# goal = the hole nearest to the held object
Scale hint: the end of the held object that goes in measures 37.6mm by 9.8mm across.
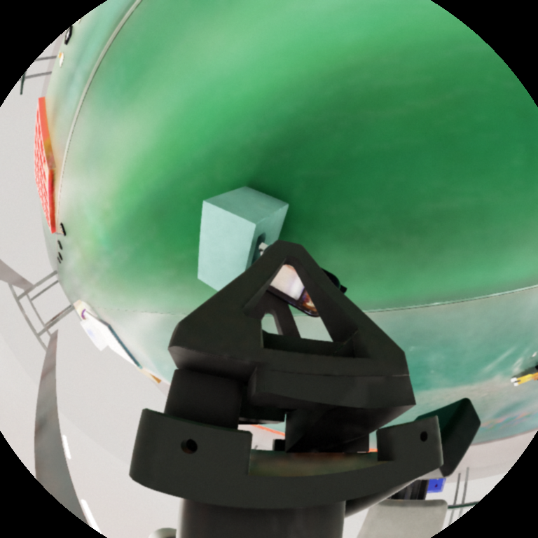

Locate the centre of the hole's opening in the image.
(255, 259)

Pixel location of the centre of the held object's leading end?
(257, 260)

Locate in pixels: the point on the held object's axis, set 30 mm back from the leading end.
(302, 285)

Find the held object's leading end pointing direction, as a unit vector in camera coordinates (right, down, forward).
[-0.85, -0.47, 0.23]

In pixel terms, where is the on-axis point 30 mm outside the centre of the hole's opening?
(299, 282)

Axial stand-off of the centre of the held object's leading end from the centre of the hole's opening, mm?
2.6 mm

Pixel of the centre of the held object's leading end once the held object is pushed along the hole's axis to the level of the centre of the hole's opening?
(253, 258)

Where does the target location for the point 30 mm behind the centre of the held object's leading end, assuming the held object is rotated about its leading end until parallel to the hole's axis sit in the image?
(302, 284)

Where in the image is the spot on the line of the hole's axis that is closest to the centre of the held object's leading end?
(259, 261)

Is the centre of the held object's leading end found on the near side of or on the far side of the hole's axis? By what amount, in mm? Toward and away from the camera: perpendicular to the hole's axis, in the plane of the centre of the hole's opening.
Near side, 5.0 mm

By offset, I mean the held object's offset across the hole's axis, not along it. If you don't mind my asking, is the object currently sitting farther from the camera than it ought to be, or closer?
closer

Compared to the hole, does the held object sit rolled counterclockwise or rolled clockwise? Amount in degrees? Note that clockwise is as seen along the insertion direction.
Counterclockwise, 15°

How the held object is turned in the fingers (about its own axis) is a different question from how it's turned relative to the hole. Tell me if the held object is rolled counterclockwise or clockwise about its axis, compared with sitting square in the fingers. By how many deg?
Counterclockwise, 9°
